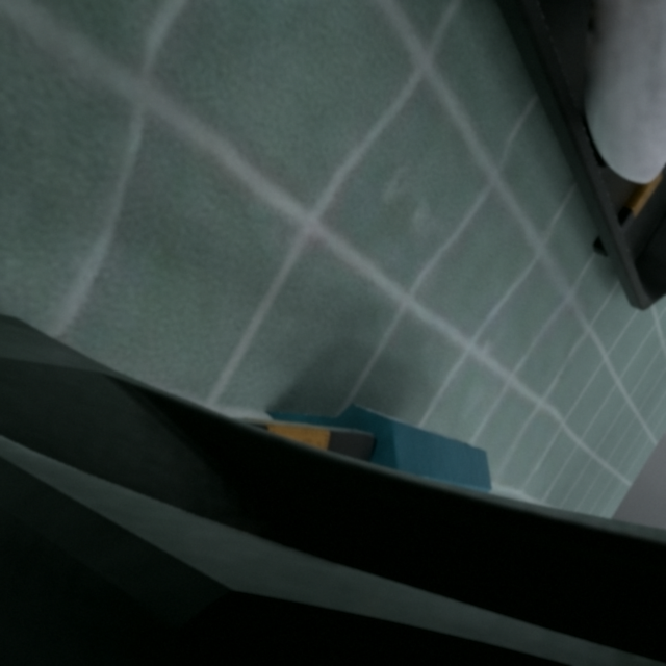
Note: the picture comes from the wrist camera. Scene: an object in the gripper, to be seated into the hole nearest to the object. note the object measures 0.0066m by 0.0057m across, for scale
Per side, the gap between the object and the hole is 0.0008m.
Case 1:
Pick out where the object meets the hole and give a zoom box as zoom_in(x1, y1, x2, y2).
zoom_in(310, 380, 420, 490)
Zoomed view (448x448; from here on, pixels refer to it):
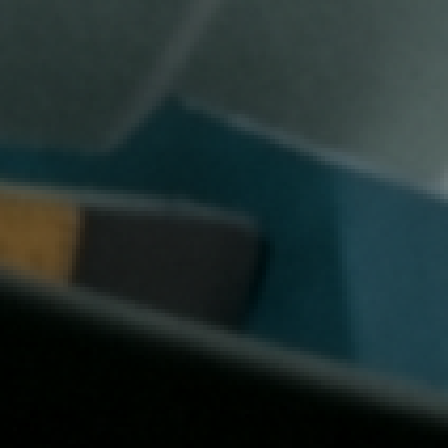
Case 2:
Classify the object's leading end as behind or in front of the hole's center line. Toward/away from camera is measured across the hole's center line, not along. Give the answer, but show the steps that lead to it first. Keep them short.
Leading end at (202, 276), hole at (185, 294)
Gap along the axis ≈ 3.4 mm
Pushed straight in, it lands at (235, 284)
Its miss has a component of 46.4 px toward the viewer
Scale that way ≈ 18.51 px/mm
Offset = 46.4 / 18.51 = 2.5 mm
Final answer: In front
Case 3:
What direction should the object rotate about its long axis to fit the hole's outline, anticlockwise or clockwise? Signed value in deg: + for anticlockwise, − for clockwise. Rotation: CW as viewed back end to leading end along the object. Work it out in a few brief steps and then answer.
Across its leading end, its midline runs from (189, 344) to (215, 209)
Matched to the hole, that would run from (180, 341) to (224, 211)
So it's rolled about 8° anticlockwise
Final answer: -8
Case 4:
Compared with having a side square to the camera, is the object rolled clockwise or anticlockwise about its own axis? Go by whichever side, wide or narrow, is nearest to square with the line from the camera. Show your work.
Across its leading end, its midline runs from (189, 344) to (215, 209)
Square to the camera, that would run from (199, 346) to (205, 207)
So it's rolled about 10° clockwise
Final answer: Clockwise
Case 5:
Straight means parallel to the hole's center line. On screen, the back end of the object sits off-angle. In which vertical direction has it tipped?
Down
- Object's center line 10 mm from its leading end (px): (101, 271)
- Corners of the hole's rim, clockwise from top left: (154, 187), (279, 240), (217, 404), (94, 347)
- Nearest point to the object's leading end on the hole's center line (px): (152, 287)
